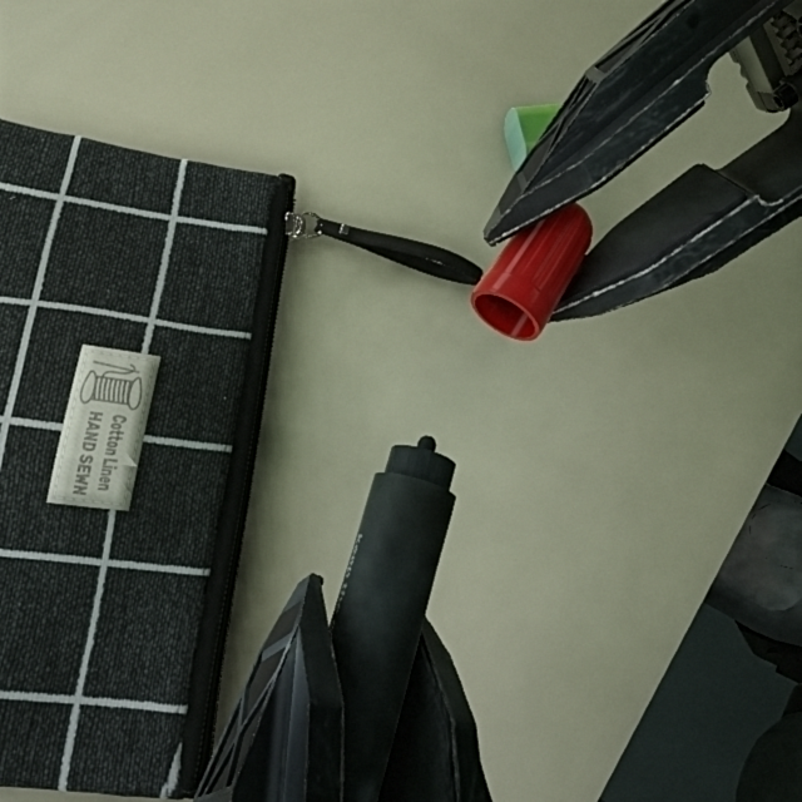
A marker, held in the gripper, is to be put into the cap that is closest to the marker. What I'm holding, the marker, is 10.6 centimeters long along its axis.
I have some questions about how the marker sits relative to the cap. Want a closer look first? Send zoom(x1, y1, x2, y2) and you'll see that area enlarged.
zoom(160, 250, 620, 710)
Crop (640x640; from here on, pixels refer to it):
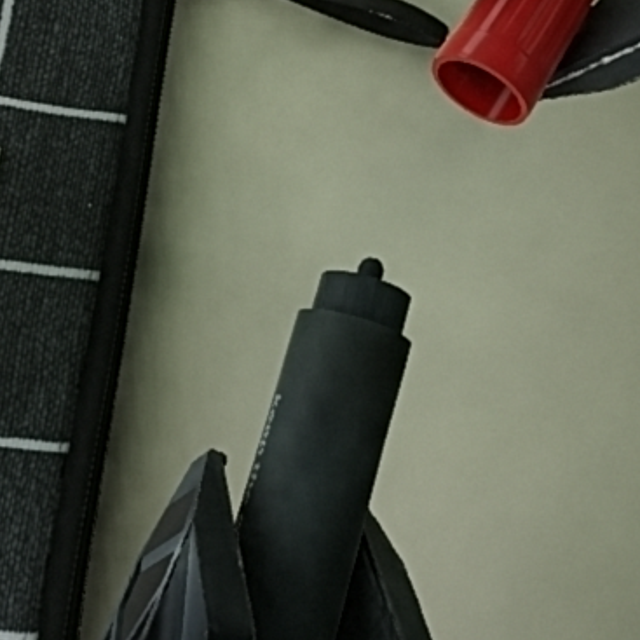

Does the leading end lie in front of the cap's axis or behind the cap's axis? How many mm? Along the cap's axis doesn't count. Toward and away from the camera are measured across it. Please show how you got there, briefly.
Leading end at (374, 257), cap at (478, 91)
Gap along the axis ≈ 35.4 mm
Pushed straight in, it lands at (480, 91)
Its miss has a component of 1.1 px toward the viewer
Scale that way ≈ 2.56 px/mm
Offset = 1.1 / 2.56 = 0.4 mm
Answer: In front, 0.4 mm

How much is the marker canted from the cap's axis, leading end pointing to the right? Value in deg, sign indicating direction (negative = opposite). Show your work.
Leading end at (374, 257)
50 mm back along its center line: (284, 576)
If it were straight, that would be at (199, 531)
The difference has a component of 94.3 px to the right
At about 6.81 px/mm, that's 94.3 / 6.81 = 13.8 mm
Its tail end leans asin(13.8 / 50) = 16° that way, so its leading end points to the left
Answer: -16

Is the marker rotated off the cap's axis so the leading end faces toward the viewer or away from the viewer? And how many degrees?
Away, 4°

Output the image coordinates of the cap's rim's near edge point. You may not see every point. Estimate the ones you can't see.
(490, 72)

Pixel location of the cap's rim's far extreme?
(467, 108)

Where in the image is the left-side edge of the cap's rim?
(438, 66)

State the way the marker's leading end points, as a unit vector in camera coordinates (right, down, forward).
[0.28, -0.91, 0.32]

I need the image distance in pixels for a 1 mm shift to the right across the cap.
5.7

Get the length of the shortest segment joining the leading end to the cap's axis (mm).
0.5 mm
